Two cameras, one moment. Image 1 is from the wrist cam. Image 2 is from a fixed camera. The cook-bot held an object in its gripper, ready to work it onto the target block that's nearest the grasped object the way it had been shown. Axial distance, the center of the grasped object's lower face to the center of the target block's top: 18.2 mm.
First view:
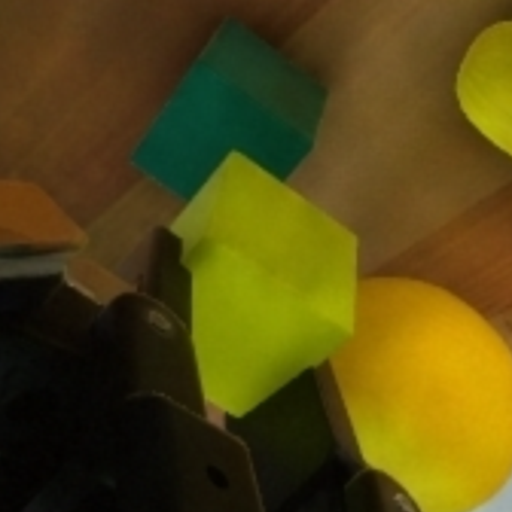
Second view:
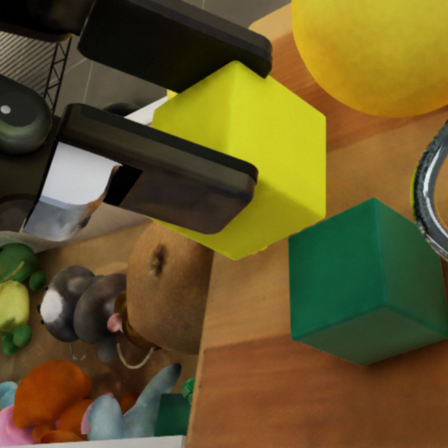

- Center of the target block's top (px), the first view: (217, 155)
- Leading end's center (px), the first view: (252, 242)
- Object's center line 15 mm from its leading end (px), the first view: (241, 288)
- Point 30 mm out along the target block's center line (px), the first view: (178, 231)
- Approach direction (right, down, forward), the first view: [0.22, -0.58, 0.79]
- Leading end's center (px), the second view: (282, 189)
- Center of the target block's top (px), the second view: (331, 267)
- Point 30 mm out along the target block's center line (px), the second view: (244, 223)
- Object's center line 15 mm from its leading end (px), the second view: (235, 161)
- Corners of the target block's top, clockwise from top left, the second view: (285, 235), (374, 194), (385, 304), (288, 340)
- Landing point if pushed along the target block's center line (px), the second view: (330, 217)
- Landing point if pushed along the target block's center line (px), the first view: (269, 195)

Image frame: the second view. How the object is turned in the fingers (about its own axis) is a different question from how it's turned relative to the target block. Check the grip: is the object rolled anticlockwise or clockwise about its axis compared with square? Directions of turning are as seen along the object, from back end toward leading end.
Anticlockwise

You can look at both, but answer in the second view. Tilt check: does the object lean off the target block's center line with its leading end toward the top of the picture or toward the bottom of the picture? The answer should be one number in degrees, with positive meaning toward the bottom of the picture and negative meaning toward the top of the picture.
1.0

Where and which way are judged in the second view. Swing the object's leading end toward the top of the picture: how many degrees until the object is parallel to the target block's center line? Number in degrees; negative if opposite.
1.0

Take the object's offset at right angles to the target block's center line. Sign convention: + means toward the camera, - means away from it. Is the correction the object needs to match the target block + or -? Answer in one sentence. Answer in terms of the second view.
The correction is +.

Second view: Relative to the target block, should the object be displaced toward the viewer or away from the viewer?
Toward the viewer

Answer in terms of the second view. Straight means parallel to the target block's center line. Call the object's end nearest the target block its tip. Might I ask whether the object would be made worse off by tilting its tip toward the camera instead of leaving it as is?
Yes

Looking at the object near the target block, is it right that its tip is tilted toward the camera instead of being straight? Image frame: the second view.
Yes
